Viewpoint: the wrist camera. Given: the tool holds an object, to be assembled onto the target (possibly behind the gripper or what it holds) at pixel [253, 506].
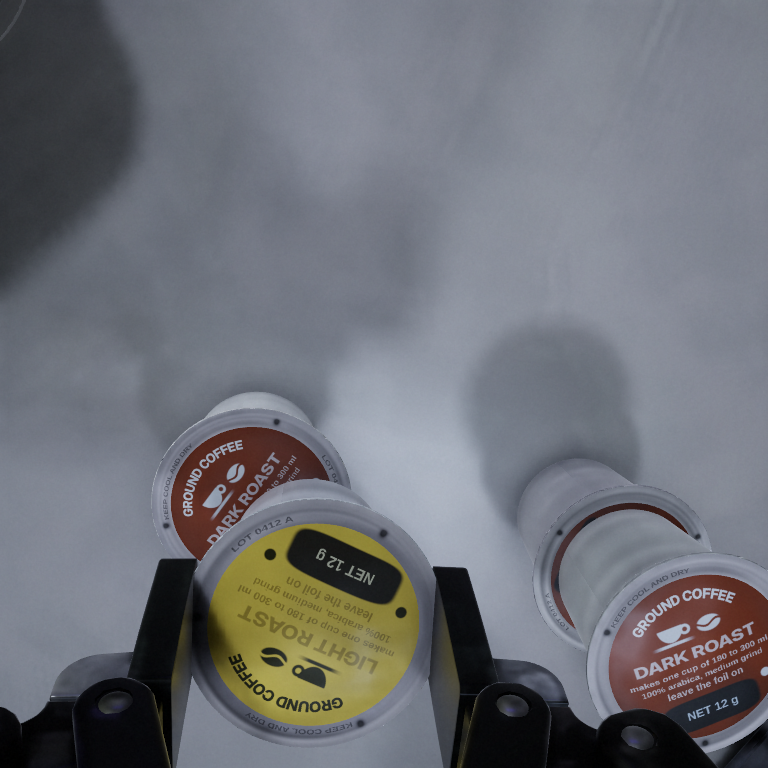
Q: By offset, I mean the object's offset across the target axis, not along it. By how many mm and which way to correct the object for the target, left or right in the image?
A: 13.7 mm left
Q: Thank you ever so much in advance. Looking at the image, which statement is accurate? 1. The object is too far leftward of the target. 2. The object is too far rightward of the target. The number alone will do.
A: 2
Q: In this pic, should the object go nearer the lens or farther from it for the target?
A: Nearer
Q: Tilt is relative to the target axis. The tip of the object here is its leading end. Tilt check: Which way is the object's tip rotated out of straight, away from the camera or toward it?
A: The tip is rotated 6° away from the camera.
